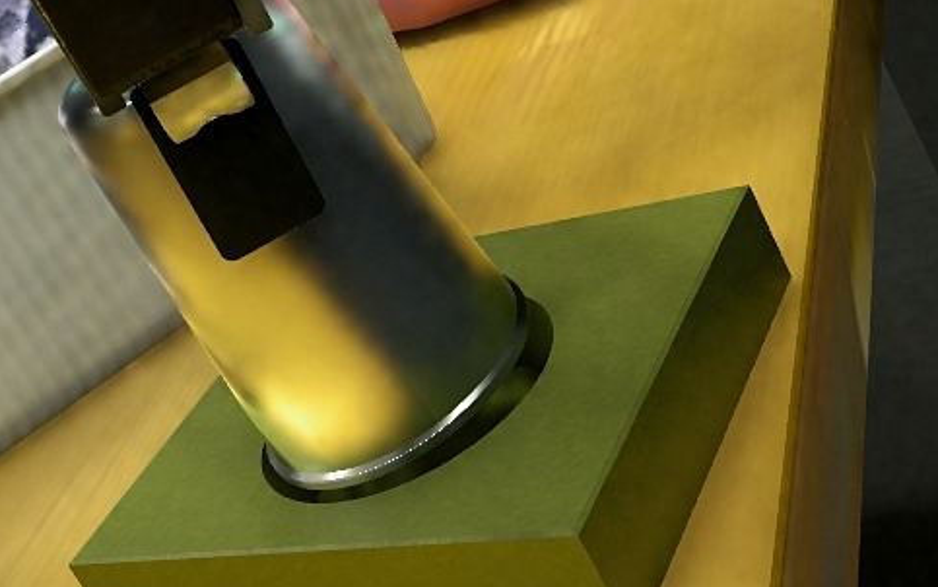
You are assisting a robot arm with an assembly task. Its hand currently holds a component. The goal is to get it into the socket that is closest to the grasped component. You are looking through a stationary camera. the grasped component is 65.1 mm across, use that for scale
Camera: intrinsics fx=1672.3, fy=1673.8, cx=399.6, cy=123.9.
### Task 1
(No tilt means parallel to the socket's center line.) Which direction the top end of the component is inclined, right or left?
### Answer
It is inclined to the left.
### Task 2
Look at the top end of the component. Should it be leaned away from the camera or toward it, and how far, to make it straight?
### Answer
Away from the camera, 1.6 degrees
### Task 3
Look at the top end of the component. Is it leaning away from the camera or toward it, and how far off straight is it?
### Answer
Toward the camera, 1.6 degrees
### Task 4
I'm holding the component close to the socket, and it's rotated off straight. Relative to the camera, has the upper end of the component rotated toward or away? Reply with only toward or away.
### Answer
toward
